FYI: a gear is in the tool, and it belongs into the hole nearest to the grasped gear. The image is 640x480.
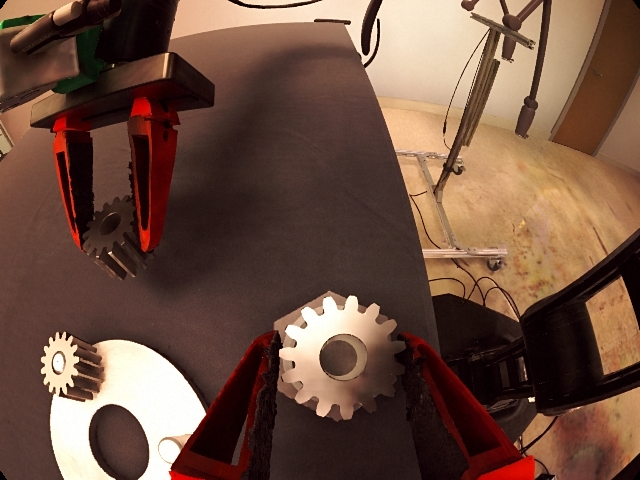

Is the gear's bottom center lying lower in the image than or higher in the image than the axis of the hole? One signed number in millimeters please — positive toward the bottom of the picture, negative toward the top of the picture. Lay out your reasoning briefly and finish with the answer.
Bottom at (338, 358), hole at (333, 352)
Gap along the axis ≈ 20.0 mm
Pushed straight in, it lands at (335, 365)
Its miss has a component of 12.7 px toward the bottom of the picture
Scale that way ≈ 1.99 px/mm
Offset = 12.7 / 1.99 = 6.4 mm
Final answer: 6.4
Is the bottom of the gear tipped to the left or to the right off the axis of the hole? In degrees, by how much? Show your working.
Bottom at (338, 358)
20 mm back along its center line: (342, 357)
If it were straight, that would be at (343, 347)
The difference has a component of 1.2 px to the left
At about 2.94 px/mm, that's 1.2 / 2.94 = 0.4 mm
Its top leans asin(0.4 / 20) = 1° that way, so its bottom points to the right
Final answer: 1° right
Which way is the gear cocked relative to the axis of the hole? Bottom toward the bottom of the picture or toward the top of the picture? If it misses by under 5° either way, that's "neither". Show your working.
Bottom at (338, 358)
20 mm back along its center line: (342, 357)
If it were straight, that would be at (343, 347)
The difference has a component of 9.6 px toward the bottom of the picture
At about 2.82 px/mm, that's 9.6 / 2.82 = 3.4 mm
Its top leans asin(3.4 / 20) = 10° that way, so its bottom points toward the top of the picture
Final answer: Up
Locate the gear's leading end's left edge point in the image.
(286, 357)
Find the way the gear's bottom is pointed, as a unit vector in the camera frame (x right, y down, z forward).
[0.00, 0.43, 0.90]
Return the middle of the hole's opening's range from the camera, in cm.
13.5 cm
